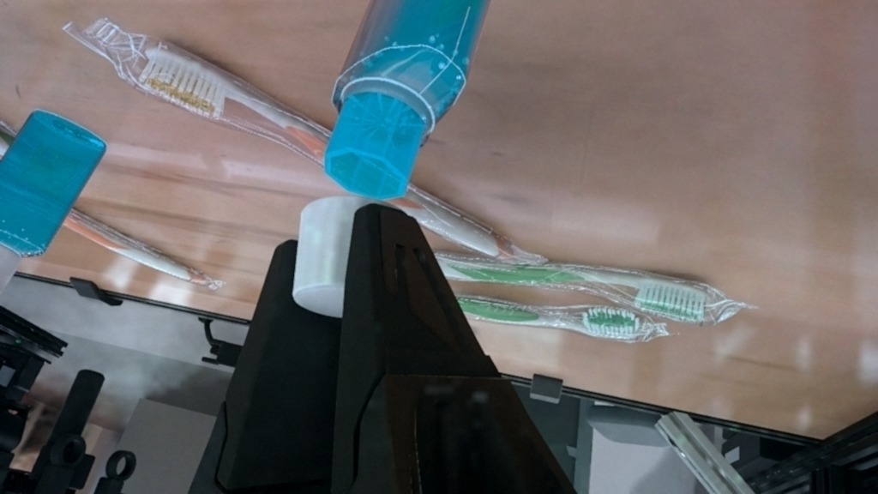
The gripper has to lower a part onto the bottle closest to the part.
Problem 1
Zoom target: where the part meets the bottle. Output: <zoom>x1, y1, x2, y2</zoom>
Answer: <zoom>290, 110, 450, 270</zoom>
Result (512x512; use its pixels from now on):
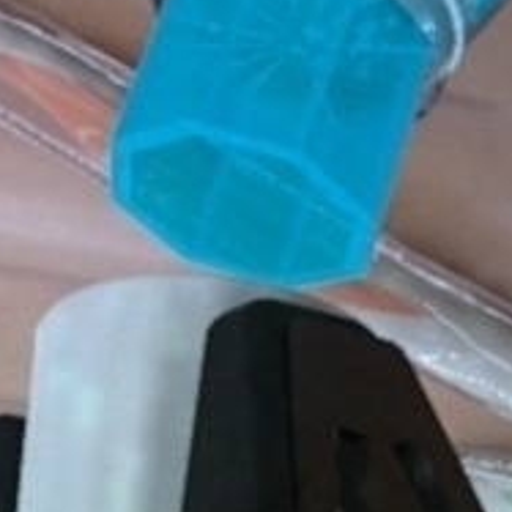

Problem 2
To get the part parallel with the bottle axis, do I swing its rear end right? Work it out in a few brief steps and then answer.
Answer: Leading end at [216, 352]
10 mm back along its center line: [201, 495]
If it were straight, that would be at [169, 486]
The difference has a component of 33.9 px right
At about 15.97 px/mm, that's 33.9 / 15.97 = 2.1 mm
Its rear end leans asin(2.1 / 10) = 12° that way, so its leading end points left
Answer: No

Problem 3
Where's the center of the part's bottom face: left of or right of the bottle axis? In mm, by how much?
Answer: 1.7 mm right

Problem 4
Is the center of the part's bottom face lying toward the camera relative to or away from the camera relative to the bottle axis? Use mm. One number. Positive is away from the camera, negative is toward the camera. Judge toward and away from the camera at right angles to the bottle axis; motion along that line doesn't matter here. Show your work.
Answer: Leading end at [216, 352], bottle at [238, 209]
Gap along the axis ≈ 5.2 mm
Pushed straight on, it lands at [239, 286]
Its miss has a component of 71.9 px away from the camera
Scale that way ≈ 7.6 px/mm
Offset = 71.9 / 7.6 = 9.5 mm
Answer: 9.5

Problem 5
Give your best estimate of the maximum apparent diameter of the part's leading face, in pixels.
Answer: 358

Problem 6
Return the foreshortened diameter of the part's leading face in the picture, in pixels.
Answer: 147

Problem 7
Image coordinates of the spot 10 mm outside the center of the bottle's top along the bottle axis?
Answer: [189, 345]

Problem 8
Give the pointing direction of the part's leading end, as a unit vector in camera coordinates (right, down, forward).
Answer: [0.04, -0.92, 0.38]

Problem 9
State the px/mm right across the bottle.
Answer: 16.3
